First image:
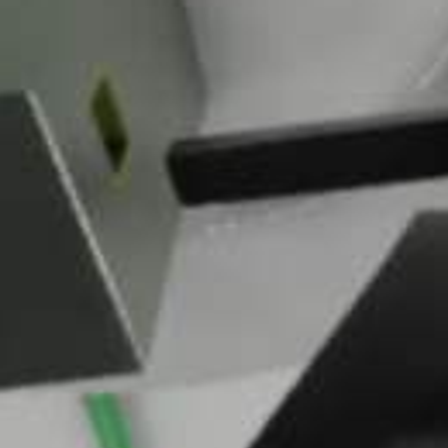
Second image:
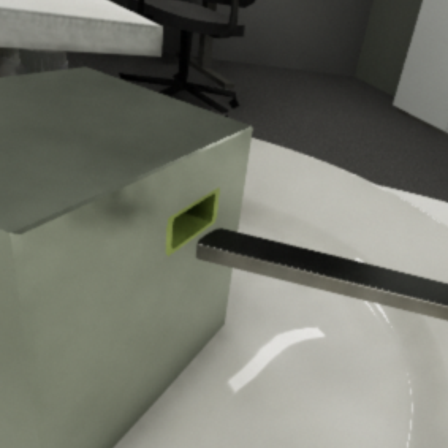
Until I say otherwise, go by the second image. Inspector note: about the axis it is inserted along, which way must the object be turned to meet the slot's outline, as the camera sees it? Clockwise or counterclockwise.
counterclockwise
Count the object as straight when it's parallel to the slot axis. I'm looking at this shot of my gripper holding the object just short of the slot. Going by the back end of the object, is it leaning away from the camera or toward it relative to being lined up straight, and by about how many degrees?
Away from the camera, 3°
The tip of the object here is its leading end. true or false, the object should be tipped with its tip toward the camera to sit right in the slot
false
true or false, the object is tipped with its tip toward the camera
true
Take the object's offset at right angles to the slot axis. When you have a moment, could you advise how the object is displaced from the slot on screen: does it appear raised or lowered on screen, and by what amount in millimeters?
Lowered, 3 mm
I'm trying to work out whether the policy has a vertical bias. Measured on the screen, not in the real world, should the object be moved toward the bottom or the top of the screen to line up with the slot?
Top
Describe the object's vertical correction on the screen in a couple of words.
Move it up
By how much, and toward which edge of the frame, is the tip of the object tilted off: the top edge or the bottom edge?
6° toward the bottom edge
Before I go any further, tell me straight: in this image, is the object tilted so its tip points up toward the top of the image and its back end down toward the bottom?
No
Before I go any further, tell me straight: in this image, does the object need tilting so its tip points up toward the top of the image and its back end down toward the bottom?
Yes
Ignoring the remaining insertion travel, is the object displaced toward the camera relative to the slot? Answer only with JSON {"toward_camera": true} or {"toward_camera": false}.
{"toward_camera": true}
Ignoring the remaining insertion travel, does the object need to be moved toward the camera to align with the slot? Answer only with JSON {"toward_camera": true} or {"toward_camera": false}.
{"toward_camera": false}
